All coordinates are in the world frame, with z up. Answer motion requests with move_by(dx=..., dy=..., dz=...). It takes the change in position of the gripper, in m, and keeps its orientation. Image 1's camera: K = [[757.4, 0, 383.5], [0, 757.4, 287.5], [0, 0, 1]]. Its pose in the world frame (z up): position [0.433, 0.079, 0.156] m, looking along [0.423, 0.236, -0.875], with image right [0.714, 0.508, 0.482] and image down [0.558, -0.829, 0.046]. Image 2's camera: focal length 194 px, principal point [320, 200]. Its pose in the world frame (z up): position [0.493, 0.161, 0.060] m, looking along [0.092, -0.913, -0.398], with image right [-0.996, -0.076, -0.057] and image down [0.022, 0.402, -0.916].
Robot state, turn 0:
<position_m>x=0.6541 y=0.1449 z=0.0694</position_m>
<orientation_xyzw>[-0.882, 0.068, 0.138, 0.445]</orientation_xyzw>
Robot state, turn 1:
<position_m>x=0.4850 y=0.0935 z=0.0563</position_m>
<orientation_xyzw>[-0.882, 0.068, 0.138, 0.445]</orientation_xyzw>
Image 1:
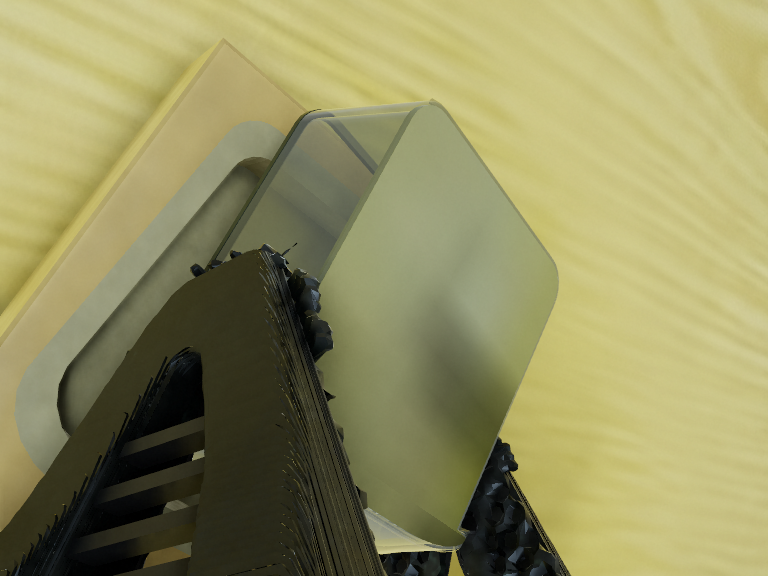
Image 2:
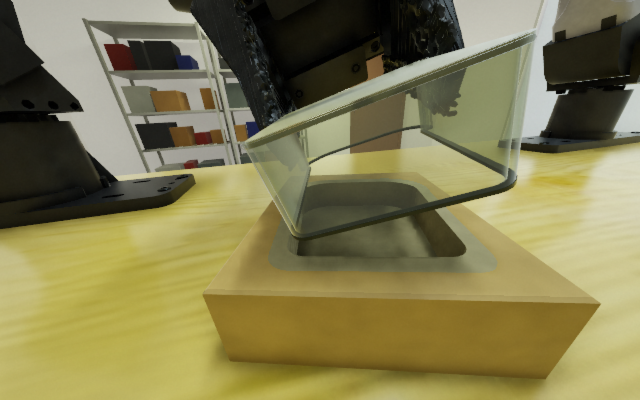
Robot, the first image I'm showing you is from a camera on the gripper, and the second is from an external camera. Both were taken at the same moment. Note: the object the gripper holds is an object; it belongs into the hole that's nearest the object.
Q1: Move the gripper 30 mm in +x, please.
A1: move_by(dx=0.0300, dy=0.0000, dz=0.0000)

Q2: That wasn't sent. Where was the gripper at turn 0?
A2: x=0.6541 y=0.1449 z=0.0694

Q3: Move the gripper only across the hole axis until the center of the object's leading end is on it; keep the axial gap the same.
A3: move_by(dx=0.0015, dy=-0.0064, dz=0.0000)
